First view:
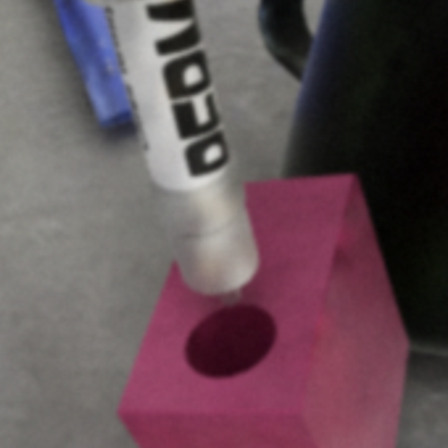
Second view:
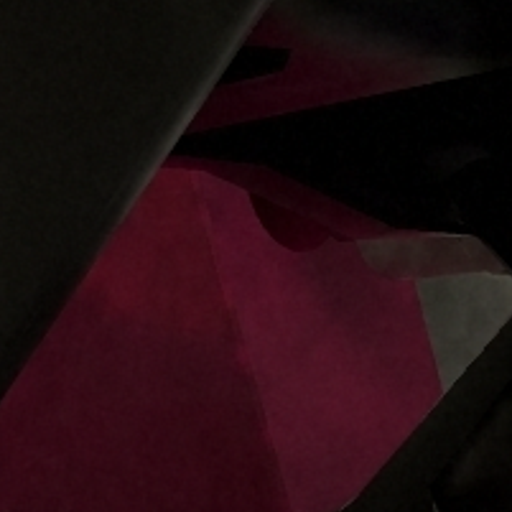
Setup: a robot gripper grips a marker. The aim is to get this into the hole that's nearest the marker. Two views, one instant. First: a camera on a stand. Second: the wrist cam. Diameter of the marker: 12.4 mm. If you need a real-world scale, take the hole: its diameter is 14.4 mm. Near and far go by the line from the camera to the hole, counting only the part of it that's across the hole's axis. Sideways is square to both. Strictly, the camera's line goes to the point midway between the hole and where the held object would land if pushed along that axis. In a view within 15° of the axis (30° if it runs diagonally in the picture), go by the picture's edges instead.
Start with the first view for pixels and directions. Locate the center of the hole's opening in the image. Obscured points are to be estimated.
[230, 340]

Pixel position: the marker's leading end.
[232, 303]

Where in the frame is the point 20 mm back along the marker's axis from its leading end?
[199, 198]

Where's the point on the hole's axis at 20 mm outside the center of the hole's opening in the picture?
[182, 239]

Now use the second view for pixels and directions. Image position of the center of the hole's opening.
[294, 175]

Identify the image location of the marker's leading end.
[330, 226]

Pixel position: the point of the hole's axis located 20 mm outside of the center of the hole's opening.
[476, 140]

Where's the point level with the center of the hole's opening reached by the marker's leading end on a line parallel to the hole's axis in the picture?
[310, 229]

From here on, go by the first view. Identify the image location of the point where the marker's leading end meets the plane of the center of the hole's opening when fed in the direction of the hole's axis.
[237, 313]

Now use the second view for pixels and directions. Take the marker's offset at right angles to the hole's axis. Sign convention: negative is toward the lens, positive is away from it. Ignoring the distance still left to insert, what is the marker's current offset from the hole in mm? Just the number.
1

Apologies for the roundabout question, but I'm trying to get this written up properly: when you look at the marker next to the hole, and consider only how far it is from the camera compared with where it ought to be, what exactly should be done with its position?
Move it closer to the camera

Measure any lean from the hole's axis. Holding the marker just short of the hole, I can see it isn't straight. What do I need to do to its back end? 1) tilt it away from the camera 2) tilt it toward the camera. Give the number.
1

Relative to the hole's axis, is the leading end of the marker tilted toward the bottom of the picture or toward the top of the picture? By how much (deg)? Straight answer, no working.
1.0° up

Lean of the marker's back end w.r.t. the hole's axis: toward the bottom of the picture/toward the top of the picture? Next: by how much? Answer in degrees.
1.0° down

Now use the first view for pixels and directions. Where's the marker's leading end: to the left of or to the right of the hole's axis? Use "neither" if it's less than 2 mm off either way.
Right

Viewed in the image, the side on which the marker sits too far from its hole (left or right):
Right
